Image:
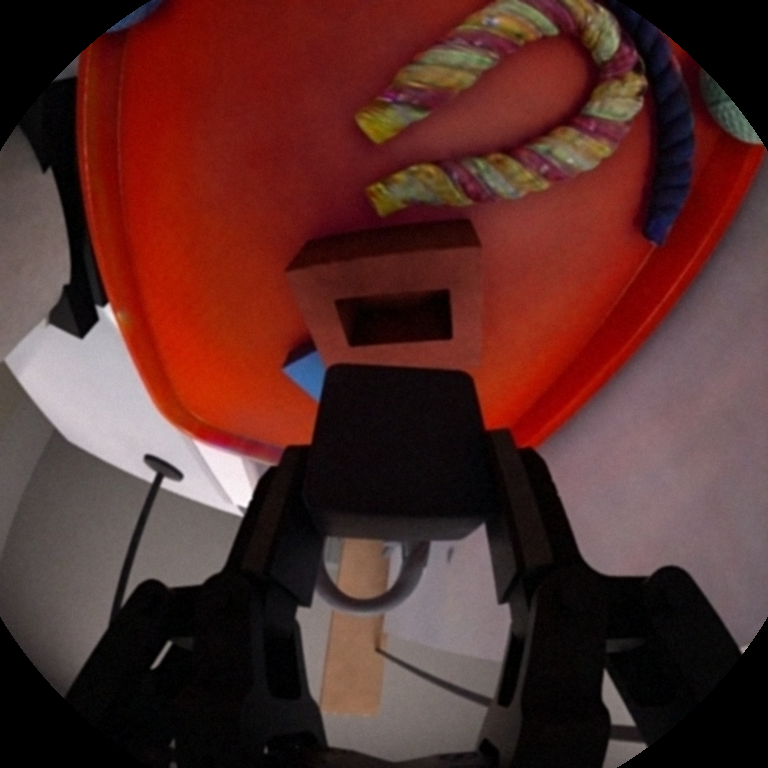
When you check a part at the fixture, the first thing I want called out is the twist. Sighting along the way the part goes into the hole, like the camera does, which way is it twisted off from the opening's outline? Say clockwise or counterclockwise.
clockwise
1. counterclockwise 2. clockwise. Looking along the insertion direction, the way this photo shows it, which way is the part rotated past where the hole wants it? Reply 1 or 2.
2
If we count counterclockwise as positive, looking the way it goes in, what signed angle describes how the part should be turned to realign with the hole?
15°
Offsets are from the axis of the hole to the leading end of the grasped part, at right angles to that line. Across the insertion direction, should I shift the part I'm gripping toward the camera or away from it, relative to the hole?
I should shift it toward the camera.
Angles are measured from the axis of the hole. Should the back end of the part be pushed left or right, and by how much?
Left, 5°
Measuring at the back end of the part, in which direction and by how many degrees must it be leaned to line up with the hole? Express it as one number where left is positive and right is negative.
+5°
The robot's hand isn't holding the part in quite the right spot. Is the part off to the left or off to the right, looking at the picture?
It's off to the right.
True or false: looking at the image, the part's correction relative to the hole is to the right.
False
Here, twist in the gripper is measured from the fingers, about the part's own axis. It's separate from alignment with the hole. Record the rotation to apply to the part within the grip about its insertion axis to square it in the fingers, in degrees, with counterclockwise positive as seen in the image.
+14°
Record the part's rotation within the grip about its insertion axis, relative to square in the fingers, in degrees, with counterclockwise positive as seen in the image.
-14°
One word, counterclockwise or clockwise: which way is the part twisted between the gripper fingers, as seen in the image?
clockwise
